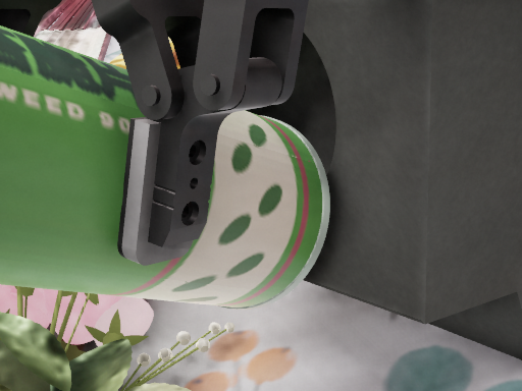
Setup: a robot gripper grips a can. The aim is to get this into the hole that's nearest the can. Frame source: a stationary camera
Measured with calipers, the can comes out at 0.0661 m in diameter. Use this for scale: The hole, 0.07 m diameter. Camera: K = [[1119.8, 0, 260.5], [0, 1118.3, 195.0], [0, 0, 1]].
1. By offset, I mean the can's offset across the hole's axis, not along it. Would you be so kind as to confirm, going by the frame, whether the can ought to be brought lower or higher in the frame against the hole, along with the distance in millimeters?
Higher, 32 mm

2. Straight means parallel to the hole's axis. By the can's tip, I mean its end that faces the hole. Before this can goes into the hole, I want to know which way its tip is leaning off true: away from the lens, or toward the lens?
Away from the lens

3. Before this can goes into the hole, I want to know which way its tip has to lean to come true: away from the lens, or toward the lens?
Toward the lens

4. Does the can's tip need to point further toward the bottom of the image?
No

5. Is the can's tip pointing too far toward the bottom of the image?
Yes

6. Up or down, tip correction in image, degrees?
Up 15.6°
